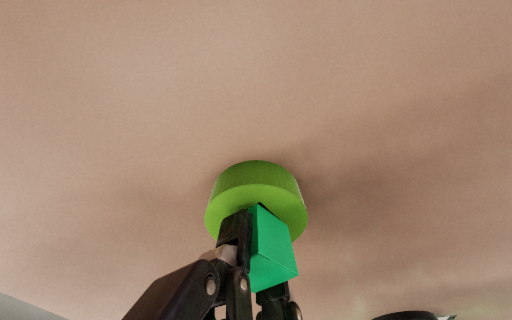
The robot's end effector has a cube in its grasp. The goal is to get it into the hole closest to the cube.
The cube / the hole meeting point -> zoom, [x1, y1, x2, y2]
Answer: [180, 170, 320, 310]
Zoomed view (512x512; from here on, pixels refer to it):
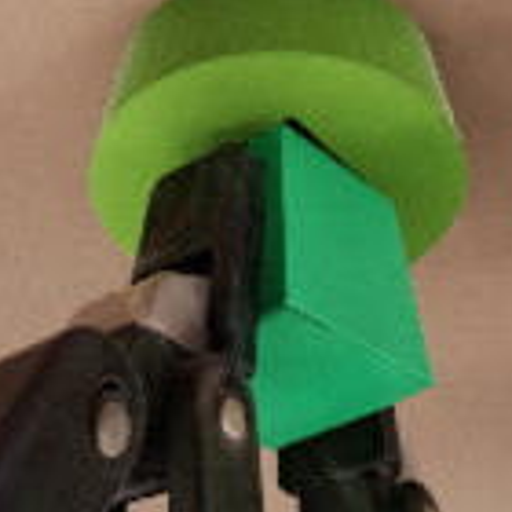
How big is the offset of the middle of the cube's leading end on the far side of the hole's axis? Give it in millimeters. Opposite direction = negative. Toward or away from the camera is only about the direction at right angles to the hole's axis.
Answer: -1.7
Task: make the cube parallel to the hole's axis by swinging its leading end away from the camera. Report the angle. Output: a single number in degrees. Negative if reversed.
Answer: -1
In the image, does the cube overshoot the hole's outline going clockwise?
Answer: No.
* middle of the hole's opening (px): (278, 199)
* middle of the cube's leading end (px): (278, 204)
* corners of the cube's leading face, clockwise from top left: (162, 206), (280, 119), (394, 202), (277, 274)
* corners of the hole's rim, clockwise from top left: (161, 191), (292, 115), (393, 206), (267, 267)
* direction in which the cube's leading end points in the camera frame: [-0.03, -0.51, 0.86]
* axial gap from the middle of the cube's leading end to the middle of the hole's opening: 2.6 mm
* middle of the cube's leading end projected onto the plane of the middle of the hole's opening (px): (278, 194)
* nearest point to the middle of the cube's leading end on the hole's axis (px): (278, 209)
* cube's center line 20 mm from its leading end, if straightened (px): (279, 298)
